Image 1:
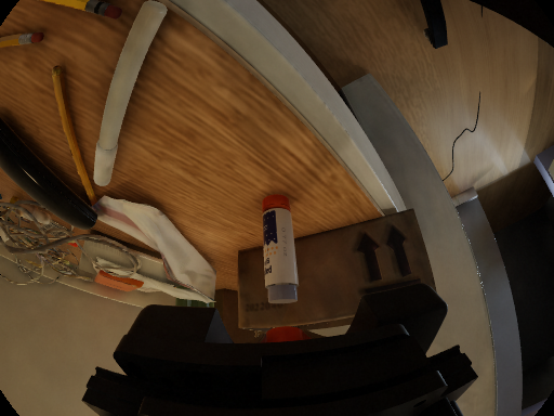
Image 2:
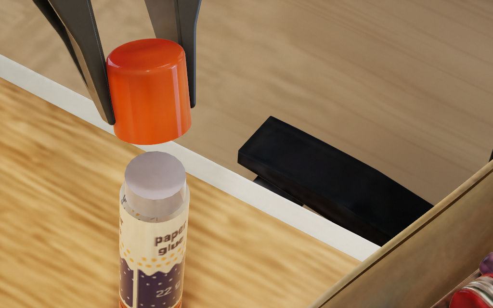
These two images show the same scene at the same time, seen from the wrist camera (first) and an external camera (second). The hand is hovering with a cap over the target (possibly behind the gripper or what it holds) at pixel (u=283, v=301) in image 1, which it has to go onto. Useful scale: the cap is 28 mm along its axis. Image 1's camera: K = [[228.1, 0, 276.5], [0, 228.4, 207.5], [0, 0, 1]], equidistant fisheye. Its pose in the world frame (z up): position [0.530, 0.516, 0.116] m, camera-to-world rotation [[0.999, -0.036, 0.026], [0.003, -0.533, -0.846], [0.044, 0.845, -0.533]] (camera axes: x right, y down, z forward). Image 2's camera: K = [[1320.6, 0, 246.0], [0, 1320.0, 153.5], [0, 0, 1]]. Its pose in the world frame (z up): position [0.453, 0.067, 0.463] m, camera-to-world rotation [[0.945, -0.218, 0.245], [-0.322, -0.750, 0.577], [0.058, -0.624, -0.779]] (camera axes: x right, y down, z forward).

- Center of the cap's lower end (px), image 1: (284, 334)
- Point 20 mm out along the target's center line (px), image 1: (284, 327)
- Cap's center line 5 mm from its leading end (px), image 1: (284, 340)
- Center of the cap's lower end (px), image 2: (152, 126)
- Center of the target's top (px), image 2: (155, 175)
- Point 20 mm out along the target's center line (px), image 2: (155, 139)
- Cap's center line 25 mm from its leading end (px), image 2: (144, 60)
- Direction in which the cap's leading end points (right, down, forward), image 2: [0.08, 0.87, 0.49]
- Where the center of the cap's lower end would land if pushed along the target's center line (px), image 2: (152, 170)
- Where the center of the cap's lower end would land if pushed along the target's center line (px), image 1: (282, 301)

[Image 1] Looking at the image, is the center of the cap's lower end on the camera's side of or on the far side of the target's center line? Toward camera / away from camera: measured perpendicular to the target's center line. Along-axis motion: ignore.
Camera's side

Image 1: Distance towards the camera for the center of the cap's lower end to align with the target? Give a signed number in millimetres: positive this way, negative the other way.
-2.1

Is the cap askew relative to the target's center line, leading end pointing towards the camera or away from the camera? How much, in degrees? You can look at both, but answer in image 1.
Away, 23°

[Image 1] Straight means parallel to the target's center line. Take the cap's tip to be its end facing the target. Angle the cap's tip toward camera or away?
toward

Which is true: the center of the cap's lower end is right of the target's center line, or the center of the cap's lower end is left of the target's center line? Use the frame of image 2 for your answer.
Left

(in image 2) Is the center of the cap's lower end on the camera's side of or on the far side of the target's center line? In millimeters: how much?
Far side, 1.9 mm

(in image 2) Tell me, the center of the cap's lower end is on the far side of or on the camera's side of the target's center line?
Far side
